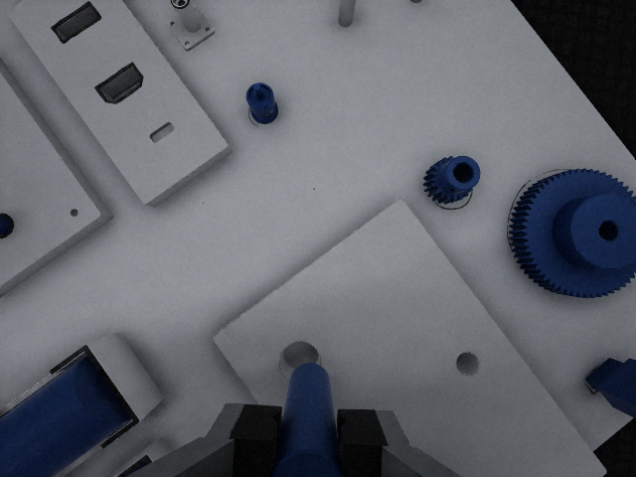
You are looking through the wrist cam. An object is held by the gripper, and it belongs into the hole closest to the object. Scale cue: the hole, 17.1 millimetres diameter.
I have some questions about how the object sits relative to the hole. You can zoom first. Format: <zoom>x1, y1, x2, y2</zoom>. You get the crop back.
<zoom>190, 237, 430, 477</zoom>
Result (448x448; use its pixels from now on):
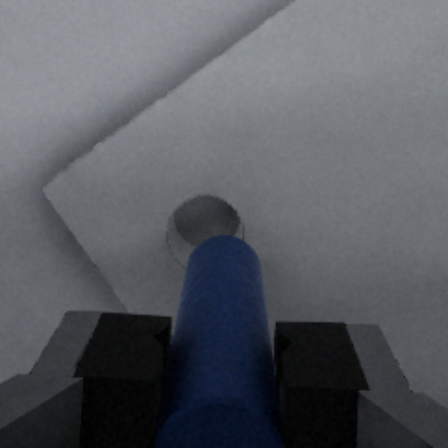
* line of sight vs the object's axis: 24 degrees
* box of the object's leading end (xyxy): [185, 234, 261, 312]
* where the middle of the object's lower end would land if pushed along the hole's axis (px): (224, 241)
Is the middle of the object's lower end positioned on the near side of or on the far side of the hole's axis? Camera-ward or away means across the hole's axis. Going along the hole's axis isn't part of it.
far side
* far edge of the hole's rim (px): (202, 273)
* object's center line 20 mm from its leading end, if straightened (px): (222, 327)
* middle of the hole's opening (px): (205, 234)
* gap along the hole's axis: 16.3 mm
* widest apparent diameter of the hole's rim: 78 px
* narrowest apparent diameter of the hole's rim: 75 px
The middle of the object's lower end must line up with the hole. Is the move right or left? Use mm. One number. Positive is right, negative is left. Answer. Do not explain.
-4.4
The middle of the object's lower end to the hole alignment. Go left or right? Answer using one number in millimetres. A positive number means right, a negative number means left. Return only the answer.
-4.4
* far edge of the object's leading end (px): (221, 312)
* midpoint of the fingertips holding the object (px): (221, 361)
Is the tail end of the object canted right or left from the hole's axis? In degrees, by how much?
0 degrees
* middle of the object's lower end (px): (223, 273)
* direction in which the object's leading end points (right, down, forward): [-0.01, 0.05, 1.00]
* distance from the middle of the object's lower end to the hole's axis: 4.6 mm
